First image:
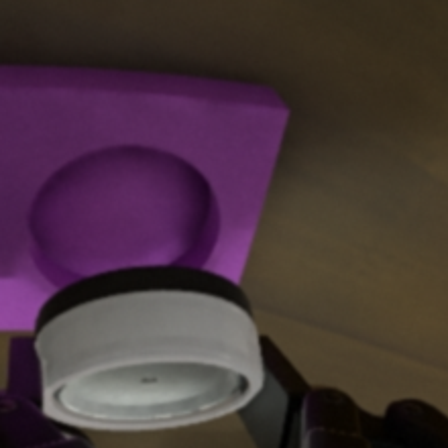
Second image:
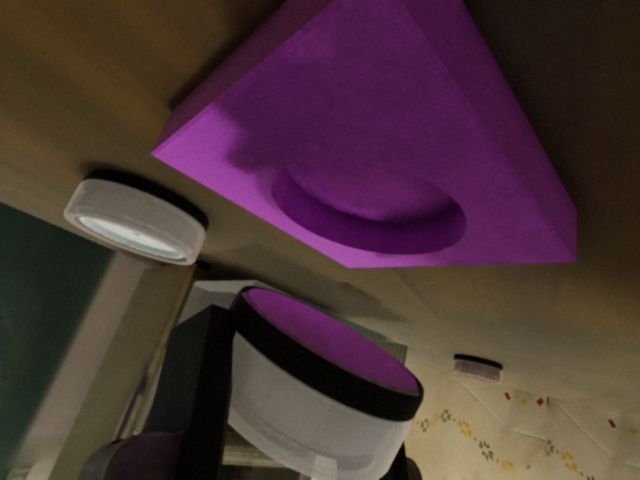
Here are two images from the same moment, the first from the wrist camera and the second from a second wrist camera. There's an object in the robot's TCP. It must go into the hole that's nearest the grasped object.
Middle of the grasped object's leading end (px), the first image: [143, 318]
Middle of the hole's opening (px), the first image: [124, 232]
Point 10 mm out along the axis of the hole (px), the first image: [128, 251]
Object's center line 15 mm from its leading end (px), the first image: [148, 370]
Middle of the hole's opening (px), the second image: [363, 216]
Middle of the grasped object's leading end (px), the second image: [331, 332]
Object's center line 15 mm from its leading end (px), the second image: [307, 379]
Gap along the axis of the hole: 36.9 mm
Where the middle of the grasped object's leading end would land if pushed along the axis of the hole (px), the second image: [359, 219]
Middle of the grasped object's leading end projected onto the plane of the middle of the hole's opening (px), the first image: [127, 238]
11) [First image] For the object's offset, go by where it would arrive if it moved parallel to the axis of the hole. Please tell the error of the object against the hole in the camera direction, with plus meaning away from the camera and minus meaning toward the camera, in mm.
+2.7 mm
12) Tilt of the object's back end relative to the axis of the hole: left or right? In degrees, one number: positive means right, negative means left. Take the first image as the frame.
-5
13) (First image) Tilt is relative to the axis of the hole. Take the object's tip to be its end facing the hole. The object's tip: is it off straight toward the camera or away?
Toward, by 21°.
